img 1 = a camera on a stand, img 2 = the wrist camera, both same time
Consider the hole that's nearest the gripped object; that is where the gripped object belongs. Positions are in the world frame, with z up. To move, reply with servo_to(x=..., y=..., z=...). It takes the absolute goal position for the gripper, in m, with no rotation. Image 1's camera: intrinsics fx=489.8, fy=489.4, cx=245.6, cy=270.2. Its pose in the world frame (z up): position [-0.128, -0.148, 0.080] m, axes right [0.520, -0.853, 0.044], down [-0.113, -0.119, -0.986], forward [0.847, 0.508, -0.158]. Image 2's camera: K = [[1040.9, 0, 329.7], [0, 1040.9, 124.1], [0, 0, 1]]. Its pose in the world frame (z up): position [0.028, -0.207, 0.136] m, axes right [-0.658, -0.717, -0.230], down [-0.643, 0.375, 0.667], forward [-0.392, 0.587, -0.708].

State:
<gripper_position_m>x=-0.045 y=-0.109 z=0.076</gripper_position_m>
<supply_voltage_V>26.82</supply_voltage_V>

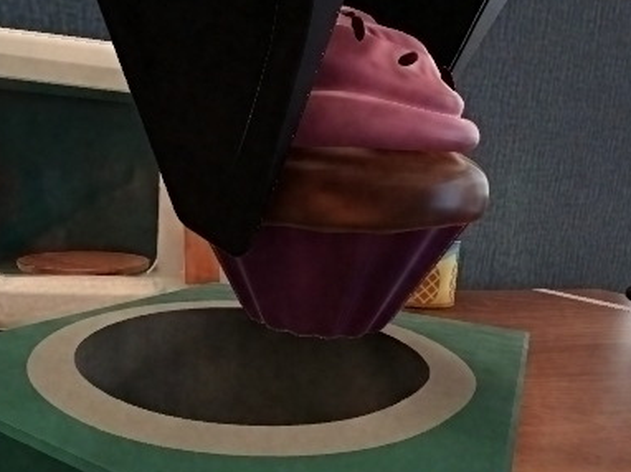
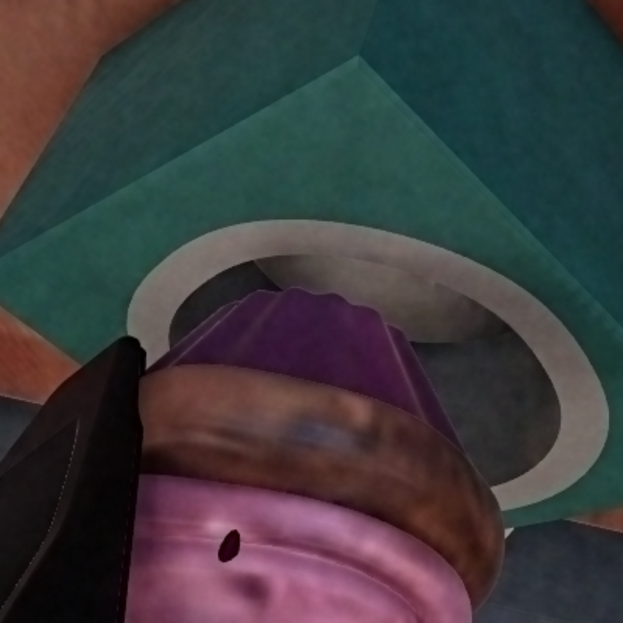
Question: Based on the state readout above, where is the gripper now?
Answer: x=-0.045 y=-0.109 z=0.076
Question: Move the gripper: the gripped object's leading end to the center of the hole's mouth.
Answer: servo_to(x=-0.059, y=-0.104, z=0.072)
